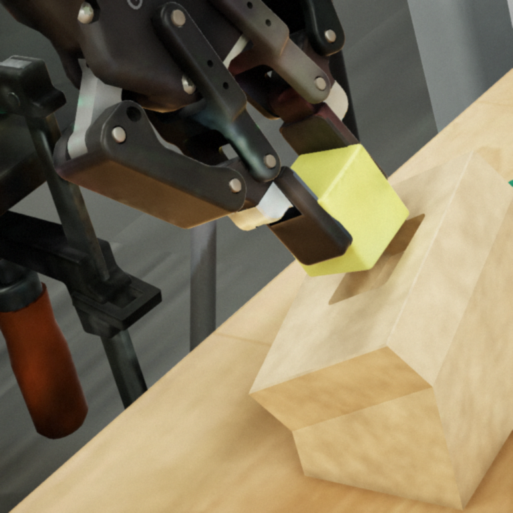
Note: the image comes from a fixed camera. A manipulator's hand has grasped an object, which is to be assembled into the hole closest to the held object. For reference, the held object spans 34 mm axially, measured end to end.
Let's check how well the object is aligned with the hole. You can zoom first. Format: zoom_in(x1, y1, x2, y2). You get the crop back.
zoom_in(230, 110, 500, 380)
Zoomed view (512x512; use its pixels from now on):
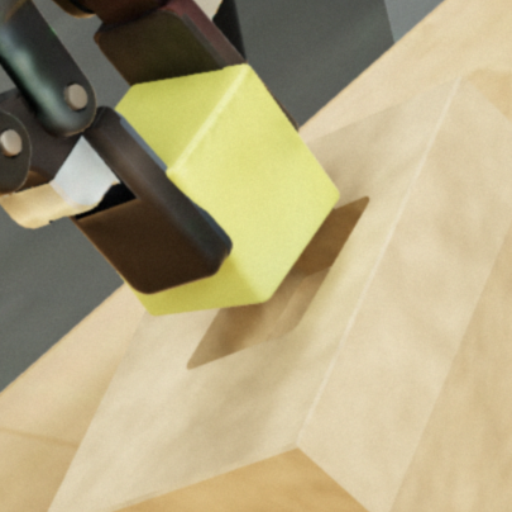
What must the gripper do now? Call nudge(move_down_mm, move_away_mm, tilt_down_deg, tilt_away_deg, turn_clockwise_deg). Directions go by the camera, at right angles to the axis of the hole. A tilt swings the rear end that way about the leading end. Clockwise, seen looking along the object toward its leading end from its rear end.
nudge(-0.2, -0.1, 10, 9, 0)
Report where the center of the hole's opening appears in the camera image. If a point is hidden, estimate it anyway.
(277, 283)
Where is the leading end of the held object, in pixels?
(246, 256)
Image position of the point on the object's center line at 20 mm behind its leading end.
(190, 180)
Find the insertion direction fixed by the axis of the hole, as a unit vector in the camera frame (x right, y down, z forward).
[0.70, 0.62, 0.35]
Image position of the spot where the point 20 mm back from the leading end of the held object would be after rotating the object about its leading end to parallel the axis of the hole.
(171, 187)
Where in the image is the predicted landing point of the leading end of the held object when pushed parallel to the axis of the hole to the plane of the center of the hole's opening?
(276, 284)
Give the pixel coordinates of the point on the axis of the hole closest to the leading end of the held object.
(246, 255)
